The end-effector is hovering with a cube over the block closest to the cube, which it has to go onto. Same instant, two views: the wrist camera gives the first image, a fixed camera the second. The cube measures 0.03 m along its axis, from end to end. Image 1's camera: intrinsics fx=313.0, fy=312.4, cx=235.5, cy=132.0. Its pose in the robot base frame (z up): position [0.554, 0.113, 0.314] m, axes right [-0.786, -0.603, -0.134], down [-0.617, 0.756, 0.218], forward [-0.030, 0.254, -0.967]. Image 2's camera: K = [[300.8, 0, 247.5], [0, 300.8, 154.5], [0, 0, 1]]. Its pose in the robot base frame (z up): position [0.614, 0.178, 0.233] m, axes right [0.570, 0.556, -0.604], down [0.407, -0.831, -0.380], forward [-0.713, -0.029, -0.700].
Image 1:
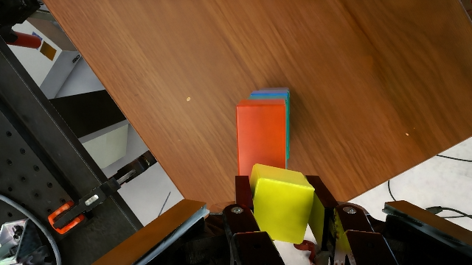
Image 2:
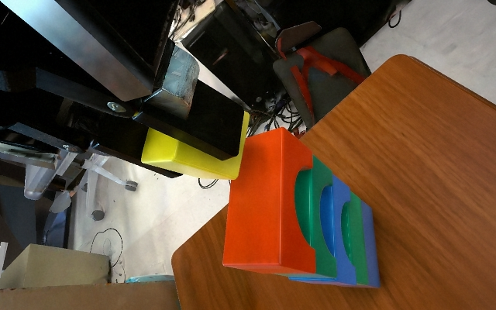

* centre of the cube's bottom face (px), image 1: (272, 191)
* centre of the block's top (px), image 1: (261, 154)
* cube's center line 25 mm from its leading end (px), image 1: (279, 208)
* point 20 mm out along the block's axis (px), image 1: (259, 165)
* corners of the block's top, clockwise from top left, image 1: (235, 105), (286, 104), (286, 201), (238, 200)
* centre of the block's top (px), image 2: (253, 193)
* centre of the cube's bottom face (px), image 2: (224, 147)
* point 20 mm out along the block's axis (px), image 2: (222, 178)
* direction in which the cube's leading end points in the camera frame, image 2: [0.73, 0.27, 0.63]
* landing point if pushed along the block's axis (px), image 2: (244, 159)
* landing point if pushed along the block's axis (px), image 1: (273, 182)
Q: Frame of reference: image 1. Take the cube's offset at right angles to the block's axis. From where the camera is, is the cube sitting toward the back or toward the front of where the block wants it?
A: back
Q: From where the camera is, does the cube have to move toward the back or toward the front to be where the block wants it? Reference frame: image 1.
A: front
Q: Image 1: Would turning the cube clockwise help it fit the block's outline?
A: No.
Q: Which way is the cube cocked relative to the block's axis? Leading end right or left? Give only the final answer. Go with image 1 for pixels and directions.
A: left
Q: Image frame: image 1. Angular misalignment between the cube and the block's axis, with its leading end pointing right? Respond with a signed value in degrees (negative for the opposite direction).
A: -9
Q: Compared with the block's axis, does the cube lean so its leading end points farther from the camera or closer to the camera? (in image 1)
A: farther
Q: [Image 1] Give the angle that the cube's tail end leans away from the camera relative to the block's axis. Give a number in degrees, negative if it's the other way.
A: -6
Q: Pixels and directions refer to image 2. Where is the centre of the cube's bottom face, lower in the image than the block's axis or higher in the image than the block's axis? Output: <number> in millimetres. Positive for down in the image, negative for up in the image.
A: -11
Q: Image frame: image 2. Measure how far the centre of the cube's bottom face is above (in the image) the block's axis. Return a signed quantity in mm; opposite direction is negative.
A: 11
